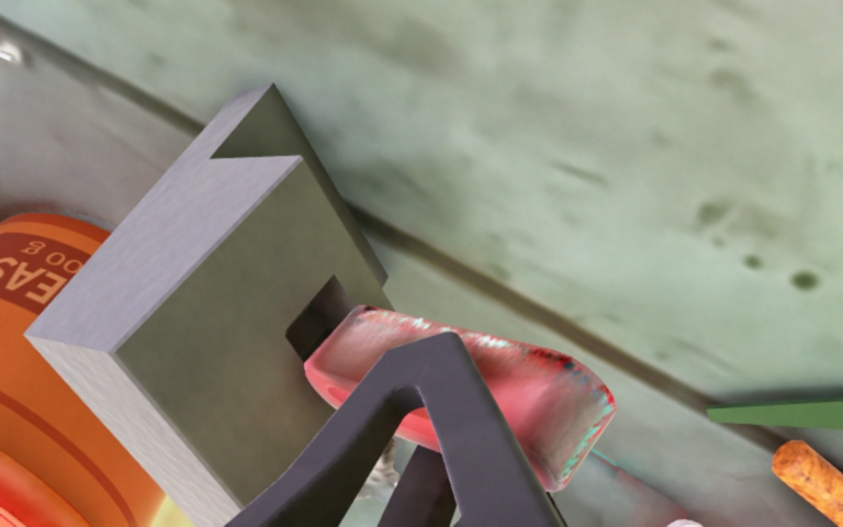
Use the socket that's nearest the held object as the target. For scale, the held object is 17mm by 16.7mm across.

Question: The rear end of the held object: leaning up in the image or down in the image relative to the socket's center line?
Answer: down
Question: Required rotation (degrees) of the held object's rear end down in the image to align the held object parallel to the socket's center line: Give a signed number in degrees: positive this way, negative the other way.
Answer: -5
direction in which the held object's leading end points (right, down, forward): [-0.66, -0.12, 0.74]
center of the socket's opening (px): [329, 334]
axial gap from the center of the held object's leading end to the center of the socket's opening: 3 mm
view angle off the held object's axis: 39°
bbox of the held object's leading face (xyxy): [297, 311, 371, 401]
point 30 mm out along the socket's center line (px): [436, 349]
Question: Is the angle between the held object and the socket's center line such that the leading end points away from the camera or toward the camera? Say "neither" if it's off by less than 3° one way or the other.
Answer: away
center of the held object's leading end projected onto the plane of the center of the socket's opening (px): [326, 354]
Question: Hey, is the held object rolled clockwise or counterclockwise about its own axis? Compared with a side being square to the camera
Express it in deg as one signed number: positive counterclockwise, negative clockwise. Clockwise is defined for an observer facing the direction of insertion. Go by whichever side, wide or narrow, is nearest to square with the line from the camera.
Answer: -30
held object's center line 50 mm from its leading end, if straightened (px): [531, 389]
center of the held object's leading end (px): [335, 356]
